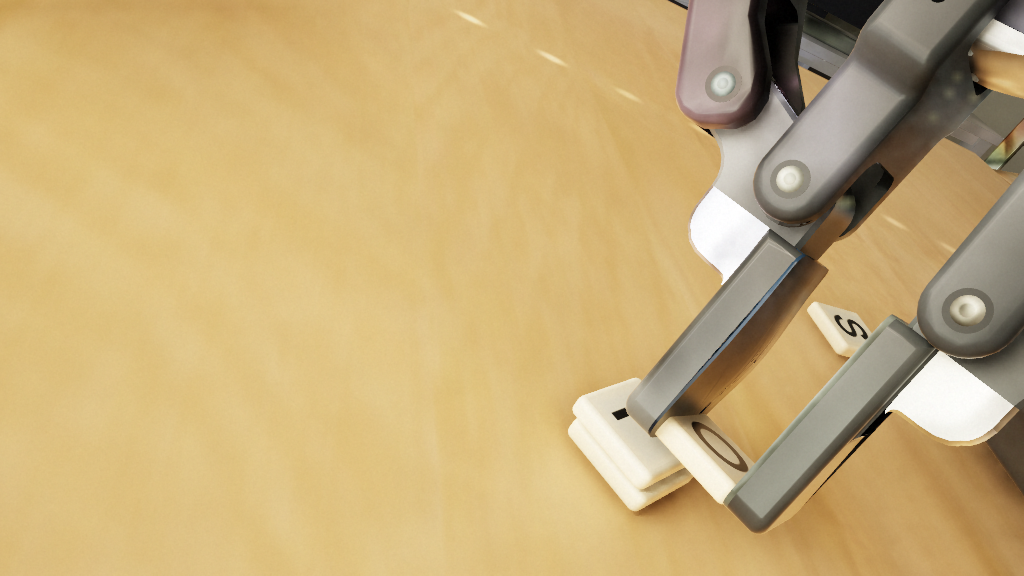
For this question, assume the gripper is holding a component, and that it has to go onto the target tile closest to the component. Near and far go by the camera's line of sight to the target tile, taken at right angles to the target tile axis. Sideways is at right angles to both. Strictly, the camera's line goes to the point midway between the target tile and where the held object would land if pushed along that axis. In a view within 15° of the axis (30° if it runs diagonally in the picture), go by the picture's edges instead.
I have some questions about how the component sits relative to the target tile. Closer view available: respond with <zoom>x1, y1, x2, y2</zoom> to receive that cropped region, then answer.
<zoom>440, 206, 810, 576</zoom>
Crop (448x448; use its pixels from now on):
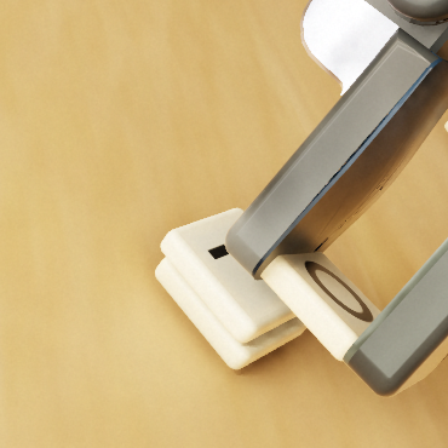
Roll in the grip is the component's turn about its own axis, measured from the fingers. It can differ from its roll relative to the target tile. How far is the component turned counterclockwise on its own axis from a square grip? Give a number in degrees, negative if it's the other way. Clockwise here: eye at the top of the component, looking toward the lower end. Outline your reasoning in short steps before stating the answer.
Across its lower end, its midline runs from (275,265) to (368,364)
Square in the fingers, that would run from (271,264) to (371,363)
So it's rolled about 7° clockwise
Final answer: -7
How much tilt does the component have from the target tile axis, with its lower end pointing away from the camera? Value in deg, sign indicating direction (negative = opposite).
-17
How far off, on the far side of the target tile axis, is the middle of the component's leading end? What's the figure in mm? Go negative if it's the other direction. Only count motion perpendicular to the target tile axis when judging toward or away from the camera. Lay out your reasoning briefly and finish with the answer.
Lower end at (319,312), target tile at (247,262)
Gap along the axis ≈ 3.8 mm
Pushed straight on, it lands at (304,329)
Its miss has a component of 11.9 px closer to the camera
Scale that way ≈ 3.96 px/mm
Offset = 11.9 / 3.96 = 3.0 mm
Final answer: -3.0
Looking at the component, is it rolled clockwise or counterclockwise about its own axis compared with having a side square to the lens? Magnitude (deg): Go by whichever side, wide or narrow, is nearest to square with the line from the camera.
Clockwise, 19°
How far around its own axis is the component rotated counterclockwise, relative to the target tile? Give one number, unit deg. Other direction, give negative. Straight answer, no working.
-8
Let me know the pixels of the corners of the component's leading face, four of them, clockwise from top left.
(243,261), (304,268), (394,363), (339,365)
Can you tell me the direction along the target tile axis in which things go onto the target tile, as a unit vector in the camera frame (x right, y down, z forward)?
[-0.44, 0.72, 0.53]
